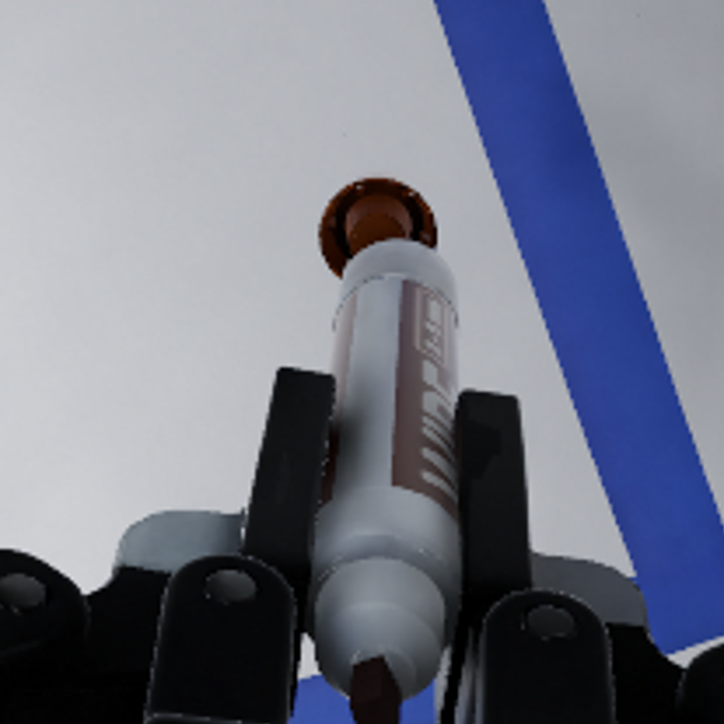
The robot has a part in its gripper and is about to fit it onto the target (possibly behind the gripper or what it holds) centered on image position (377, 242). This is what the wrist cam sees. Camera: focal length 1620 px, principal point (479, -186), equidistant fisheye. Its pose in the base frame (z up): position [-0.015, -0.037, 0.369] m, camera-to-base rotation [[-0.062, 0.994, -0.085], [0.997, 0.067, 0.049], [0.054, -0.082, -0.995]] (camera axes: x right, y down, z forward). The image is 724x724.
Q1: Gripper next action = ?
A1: Swing the part's tail end 8.1 deg up in the image, pivoting on its leading end. Shift the part 3 mm left and 7 mm up in the image. Then slide it straight on.
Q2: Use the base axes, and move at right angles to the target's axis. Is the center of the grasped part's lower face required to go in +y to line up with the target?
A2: No
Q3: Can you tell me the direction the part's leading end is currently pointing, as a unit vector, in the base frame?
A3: [-0.14, 0.02, -0.99]
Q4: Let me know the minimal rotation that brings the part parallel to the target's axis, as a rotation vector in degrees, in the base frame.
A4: [-1, -8, 0]
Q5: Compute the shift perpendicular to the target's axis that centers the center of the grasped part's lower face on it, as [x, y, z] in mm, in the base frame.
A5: [-6.7, -3.5, 0.0]
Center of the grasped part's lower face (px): (398, 293)
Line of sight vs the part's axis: 20.4 deg
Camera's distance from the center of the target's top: 25.2 cm
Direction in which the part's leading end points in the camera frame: [-0.03, -0.06, 1.00]
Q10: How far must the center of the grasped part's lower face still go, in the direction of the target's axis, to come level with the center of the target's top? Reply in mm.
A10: Hard to tell from nearly end-on: roughly 0 to 13 mm. A side view would settle it.
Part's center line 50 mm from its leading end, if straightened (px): (400, 380)
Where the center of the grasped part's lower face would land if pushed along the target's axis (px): (398, 285)
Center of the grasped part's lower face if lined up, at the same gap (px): (377, 249)
